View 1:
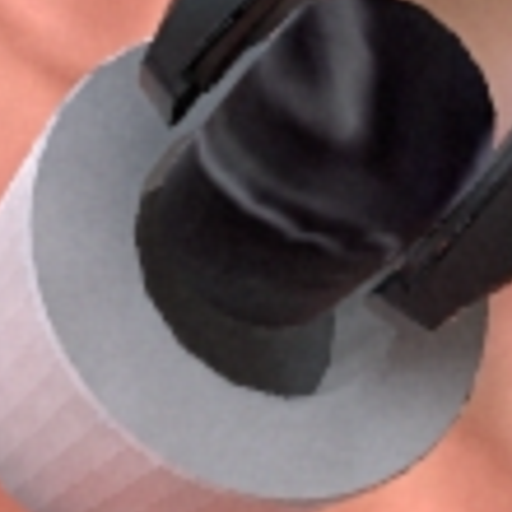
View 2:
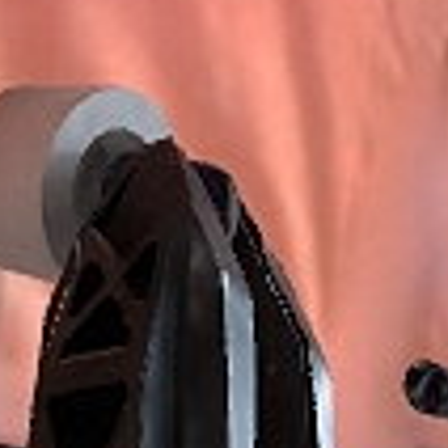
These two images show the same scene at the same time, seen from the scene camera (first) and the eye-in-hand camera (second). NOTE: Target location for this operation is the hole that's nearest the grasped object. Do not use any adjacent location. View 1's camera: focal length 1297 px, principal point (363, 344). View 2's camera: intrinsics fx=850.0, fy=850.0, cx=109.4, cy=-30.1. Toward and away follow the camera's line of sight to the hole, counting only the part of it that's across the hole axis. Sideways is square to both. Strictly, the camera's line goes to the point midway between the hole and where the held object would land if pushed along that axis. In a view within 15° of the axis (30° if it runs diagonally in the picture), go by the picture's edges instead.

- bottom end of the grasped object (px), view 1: (260, 227)
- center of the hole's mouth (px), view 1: (279, 252)
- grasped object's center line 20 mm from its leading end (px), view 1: (412, 78)
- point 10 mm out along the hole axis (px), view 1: (345, 197)
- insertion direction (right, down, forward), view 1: [-0.47, 0.29, 0.84]
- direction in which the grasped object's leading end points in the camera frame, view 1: [-0.48, 0.34, 0.81]
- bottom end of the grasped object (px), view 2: (130, 193)
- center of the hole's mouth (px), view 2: (117, 188)
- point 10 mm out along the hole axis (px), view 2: (160, 194)
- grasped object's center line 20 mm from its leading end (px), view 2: (221, 213)
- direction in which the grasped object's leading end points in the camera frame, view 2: [-0.69, 0.03, 0.72]
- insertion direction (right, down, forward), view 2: [-0.70, 0.09, 0.71]
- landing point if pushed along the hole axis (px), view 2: (125, 192)
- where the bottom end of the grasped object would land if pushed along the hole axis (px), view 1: (253, 233)

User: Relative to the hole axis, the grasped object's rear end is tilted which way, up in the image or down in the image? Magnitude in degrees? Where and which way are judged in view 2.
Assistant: down, 3.3°

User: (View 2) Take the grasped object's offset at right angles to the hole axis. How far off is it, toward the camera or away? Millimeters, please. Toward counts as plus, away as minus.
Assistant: -2.2 mm

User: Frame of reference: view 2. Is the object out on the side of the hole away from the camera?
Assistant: Yes
